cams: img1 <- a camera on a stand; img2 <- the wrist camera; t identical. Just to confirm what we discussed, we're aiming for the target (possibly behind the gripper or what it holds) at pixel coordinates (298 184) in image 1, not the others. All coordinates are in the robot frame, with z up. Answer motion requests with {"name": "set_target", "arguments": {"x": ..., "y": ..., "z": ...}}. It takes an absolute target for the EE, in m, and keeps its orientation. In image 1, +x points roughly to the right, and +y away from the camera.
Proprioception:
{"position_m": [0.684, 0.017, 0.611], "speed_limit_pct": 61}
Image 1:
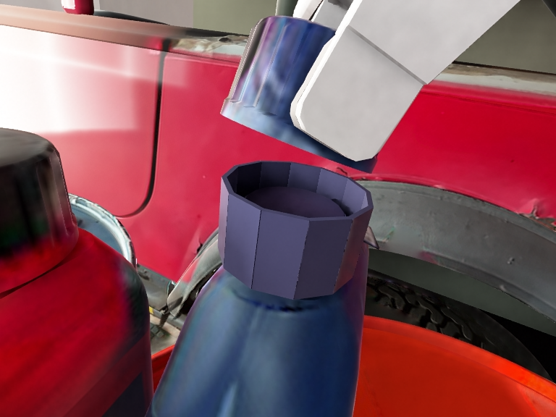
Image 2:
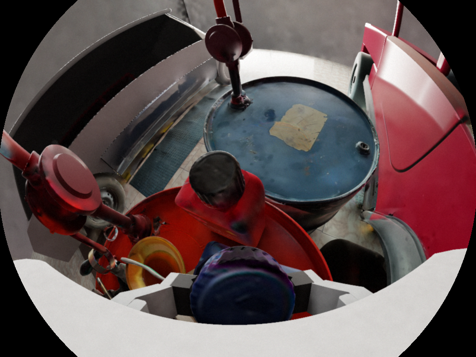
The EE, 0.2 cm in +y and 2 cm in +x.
{"name": "set_target", "arguments": {"x": 0.704, "y": 0.019, "z": 0.611}}
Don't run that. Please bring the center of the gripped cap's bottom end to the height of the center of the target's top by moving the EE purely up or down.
{"name": "set_target", "arguments": {"x": 0.684, "y": 0.017, "z": 0.602}}
